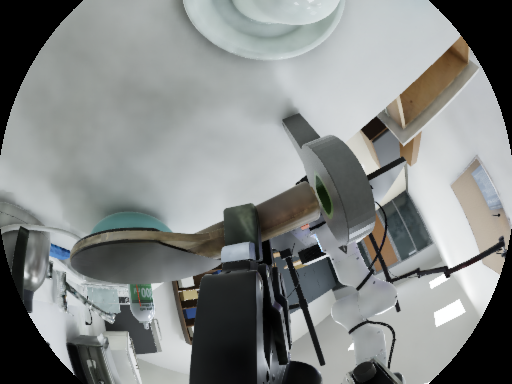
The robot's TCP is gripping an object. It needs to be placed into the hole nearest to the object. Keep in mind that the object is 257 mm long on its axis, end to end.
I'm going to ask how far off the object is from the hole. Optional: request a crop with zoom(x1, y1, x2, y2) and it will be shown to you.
zoom(140, 100, 340, 300)
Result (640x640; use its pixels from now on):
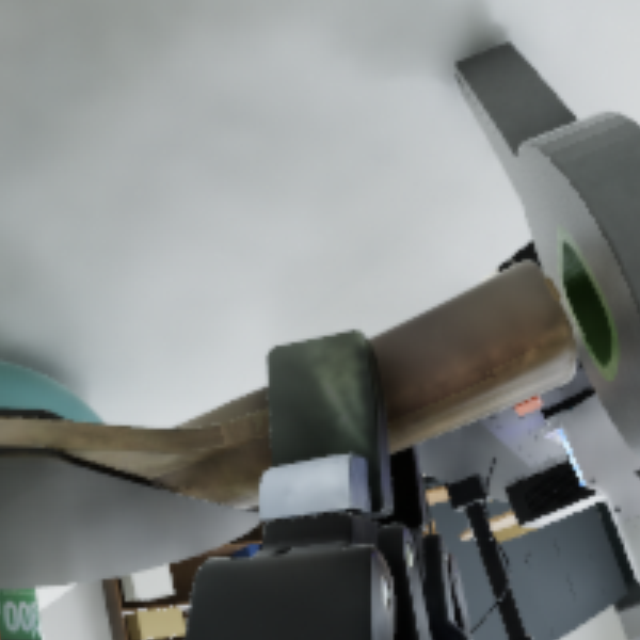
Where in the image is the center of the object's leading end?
[556, 319]
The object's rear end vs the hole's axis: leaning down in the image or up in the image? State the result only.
Down
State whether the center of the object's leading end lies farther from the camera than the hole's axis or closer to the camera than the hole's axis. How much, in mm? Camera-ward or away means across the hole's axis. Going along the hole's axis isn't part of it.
Hard to tell from this view: somewhere between 15 mm closer and 2 mm farther. I'd look again from closer, or from another side.
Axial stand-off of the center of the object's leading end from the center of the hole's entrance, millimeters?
9 mm
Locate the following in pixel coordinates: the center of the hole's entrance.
[585, 307]
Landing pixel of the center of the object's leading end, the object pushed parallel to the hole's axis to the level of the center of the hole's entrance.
[589, 304]
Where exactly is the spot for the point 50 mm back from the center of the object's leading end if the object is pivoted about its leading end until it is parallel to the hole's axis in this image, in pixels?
[357, 399]
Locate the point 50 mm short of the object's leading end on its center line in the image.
[359, 406]
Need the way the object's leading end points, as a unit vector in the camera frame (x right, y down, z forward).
[0.91, -0.41, -0.10]
